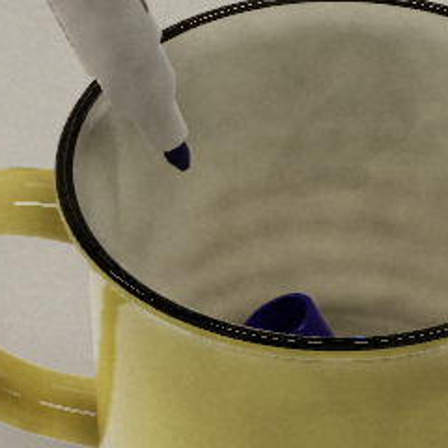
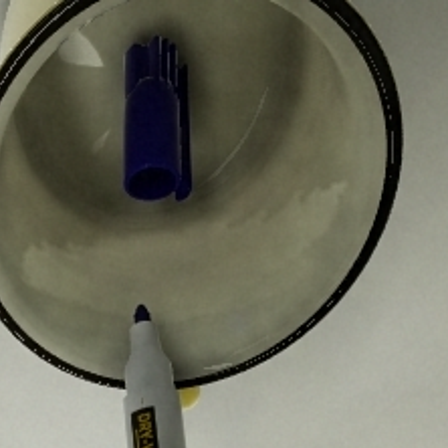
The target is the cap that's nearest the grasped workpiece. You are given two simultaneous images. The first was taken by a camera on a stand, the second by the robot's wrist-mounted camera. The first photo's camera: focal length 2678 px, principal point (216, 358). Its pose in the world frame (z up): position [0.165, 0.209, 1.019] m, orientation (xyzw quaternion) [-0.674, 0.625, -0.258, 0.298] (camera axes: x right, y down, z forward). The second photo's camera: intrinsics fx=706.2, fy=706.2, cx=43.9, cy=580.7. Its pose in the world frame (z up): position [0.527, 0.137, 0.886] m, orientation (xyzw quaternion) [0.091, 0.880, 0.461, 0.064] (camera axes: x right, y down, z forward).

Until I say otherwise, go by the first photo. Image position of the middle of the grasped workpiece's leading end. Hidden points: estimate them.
(185, 169)

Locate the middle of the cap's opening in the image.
(275, 321)

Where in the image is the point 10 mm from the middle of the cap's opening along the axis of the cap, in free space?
(249, 281)

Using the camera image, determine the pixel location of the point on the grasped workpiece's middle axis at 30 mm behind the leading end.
(117, 41)

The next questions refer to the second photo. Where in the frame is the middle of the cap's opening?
(152, 183)

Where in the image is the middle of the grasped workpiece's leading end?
(140, 304)

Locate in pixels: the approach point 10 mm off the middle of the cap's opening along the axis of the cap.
(152, 217)

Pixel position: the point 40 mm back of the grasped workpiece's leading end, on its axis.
(155, 440)

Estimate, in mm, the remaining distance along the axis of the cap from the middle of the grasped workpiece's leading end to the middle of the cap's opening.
34.6 mm

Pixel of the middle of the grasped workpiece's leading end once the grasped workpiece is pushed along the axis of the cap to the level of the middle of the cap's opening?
(139, 184)

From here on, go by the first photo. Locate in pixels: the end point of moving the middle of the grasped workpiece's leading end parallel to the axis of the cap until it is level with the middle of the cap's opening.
(279, 309)

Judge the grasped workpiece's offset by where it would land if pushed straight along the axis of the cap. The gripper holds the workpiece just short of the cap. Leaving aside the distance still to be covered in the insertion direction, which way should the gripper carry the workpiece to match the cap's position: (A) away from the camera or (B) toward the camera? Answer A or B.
B

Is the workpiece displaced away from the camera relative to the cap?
Yes

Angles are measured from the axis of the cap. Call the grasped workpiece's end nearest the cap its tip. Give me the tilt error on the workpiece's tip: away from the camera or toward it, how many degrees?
Away from the camera, 8°

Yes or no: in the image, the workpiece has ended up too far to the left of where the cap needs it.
No

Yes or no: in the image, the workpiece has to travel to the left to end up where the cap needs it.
Yes

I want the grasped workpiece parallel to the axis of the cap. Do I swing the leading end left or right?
Right

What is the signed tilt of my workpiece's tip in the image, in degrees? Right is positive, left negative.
-4°

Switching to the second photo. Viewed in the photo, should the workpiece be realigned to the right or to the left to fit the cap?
Right

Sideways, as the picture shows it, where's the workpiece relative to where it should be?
Too far left

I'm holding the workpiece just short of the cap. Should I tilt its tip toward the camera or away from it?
Toward the camera.

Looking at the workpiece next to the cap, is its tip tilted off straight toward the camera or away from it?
Its tip is tilted off away from the camera.
